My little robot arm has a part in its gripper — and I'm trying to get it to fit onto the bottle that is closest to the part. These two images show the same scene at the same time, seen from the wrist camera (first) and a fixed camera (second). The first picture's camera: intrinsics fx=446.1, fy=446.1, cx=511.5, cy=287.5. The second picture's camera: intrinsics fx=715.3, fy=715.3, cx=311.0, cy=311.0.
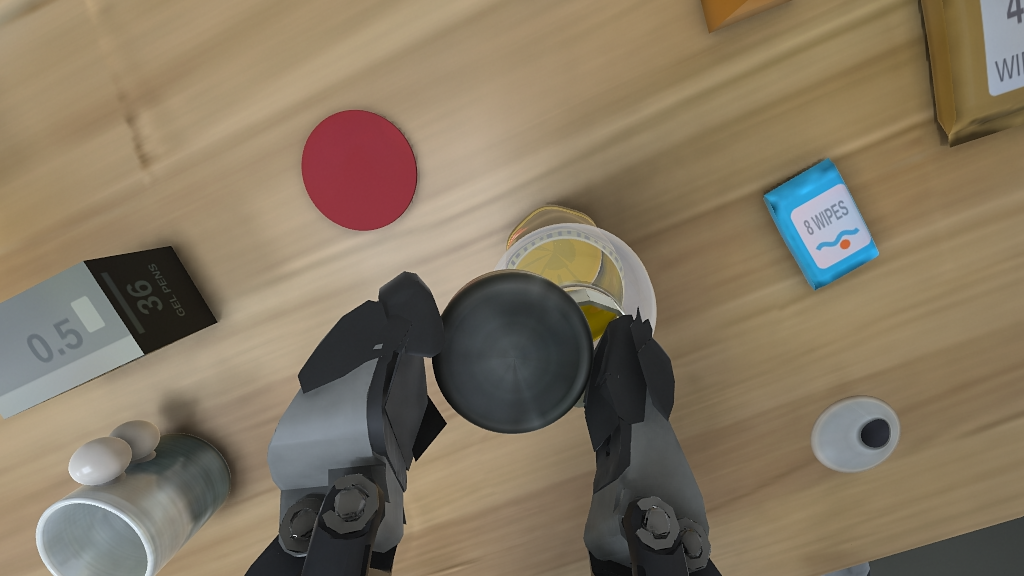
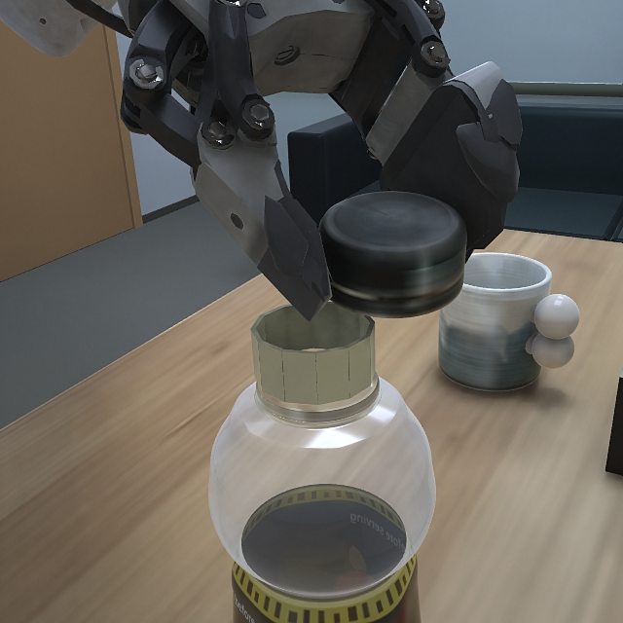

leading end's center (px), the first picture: x=510, y=341
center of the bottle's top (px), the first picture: x=583, y=355
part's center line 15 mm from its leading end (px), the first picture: x=513, y=353
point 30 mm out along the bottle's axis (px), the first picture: x=596, y=401
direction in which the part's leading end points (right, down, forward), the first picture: [-0.05, -0.09, 1.00]
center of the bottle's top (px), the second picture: x=313, y=325
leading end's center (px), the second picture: x=390, y=279
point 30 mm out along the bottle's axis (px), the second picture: x=308, y=224
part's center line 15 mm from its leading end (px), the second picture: x=391, y=232
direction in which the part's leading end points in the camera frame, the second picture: [0.04, 0.83, 0.56]
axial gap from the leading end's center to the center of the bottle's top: 10.7 mm
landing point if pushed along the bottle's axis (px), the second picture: x=390, y=312
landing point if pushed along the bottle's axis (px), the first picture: x=512, y=329
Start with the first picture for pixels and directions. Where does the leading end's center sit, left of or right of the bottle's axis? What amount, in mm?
left, 21.4 mm
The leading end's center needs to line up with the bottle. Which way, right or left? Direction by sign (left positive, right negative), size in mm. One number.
-21.4
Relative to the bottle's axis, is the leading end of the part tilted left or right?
left
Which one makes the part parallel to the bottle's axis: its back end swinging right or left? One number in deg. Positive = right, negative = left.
-6
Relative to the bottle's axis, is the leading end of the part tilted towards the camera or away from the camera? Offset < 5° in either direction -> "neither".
away
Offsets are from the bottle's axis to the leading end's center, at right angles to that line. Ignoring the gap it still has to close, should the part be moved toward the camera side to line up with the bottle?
No
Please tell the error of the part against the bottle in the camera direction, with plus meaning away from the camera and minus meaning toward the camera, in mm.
-10.3 mm
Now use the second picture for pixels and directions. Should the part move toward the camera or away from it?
toward
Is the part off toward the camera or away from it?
away
